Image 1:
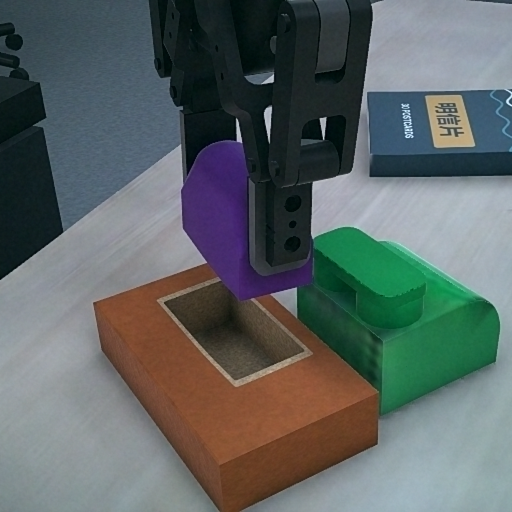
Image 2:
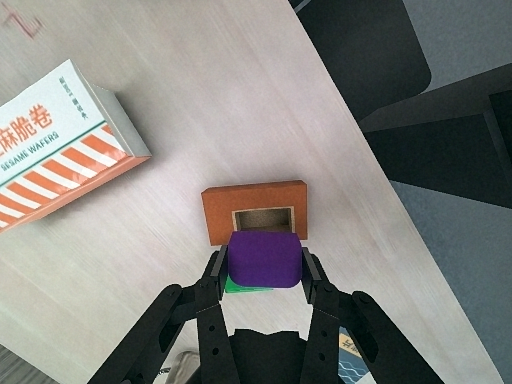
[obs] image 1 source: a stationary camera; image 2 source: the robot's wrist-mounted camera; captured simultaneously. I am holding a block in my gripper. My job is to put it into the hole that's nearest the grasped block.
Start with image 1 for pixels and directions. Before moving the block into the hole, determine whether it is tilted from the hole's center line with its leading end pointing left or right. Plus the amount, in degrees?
4 degrees left
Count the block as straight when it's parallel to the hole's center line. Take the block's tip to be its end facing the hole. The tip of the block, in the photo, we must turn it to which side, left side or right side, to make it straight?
right
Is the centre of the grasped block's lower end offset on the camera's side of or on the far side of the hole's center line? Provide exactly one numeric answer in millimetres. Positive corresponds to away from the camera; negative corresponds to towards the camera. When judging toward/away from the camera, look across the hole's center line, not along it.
3.1
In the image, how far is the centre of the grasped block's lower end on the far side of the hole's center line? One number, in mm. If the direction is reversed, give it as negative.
3.1
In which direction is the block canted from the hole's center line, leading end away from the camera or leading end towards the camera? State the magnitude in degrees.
1 degree towards
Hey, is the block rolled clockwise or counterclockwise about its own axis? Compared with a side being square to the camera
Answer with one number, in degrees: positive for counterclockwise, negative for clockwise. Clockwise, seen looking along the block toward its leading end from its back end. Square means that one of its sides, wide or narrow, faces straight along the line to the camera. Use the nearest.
23
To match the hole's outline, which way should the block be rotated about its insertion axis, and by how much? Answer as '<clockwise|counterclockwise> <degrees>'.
counterclockwise 6
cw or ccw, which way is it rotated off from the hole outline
cw
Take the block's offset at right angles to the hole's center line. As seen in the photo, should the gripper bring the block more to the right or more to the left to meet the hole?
It should bring it more to the left.
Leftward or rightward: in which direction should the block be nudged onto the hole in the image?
Leftward
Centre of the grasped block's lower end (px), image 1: [243, 256]
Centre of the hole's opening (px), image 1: [230, 325]
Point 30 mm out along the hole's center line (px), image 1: [225, 265]
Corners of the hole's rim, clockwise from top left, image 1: [161, 302], [227, 278], [306, 351], [233, 381]
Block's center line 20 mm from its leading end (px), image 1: [243, 212]
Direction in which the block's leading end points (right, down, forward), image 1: [-0.01, 0.86, 0.51]
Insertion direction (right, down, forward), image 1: [0.05, 0.85, 0.53]
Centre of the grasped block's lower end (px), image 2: [264, 244]
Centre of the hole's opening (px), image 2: [263, 222]
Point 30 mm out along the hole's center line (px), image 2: [264, 236]
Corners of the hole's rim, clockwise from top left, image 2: [234, 211], [291, 207], [292, 233], [238, 237]
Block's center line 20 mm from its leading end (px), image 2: [264, 259]
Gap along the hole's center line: 31.6 mm
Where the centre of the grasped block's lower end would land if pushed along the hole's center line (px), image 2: [263, 229]
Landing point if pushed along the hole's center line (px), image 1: [247, 319]
